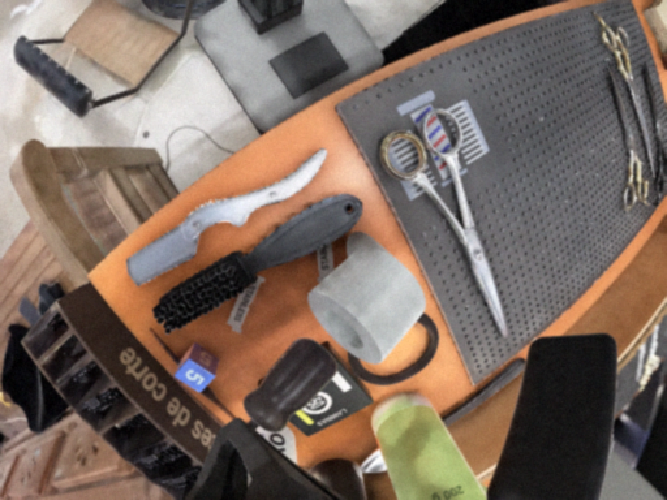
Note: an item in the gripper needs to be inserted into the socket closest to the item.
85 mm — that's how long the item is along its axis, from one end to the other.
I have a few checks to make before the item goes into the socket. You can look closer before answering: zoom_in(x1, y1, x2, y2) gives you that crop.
zoom_in(250, 290, 430, 470)
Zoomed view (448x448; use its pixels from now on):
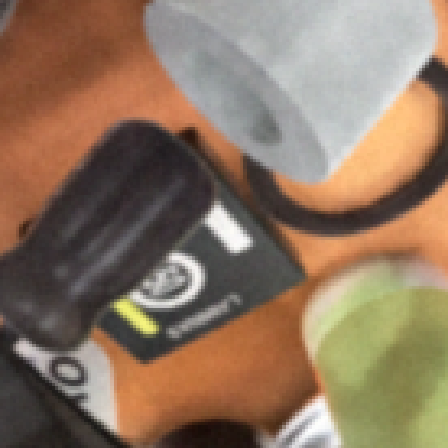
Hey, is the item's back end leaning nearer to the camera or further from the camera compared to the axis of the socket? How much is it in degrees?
further, 3°
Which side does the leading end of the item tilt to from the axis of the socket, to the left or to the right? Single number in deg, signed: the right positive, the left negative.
-4
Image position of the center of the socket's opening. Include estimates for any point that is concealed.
x=231, y=98
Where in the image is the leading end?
x=180, y=146
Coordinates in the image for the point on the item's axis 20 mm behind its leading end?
x=111, y=223
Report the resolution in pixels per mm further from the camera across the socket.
1.5
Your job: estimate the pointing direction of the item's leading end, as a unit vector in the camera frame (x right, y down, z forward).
[0.63, -0.65, 0.42]
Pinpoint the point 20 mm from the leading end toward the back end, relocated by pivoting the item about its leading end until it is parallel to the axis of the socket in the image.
x=105, y=217
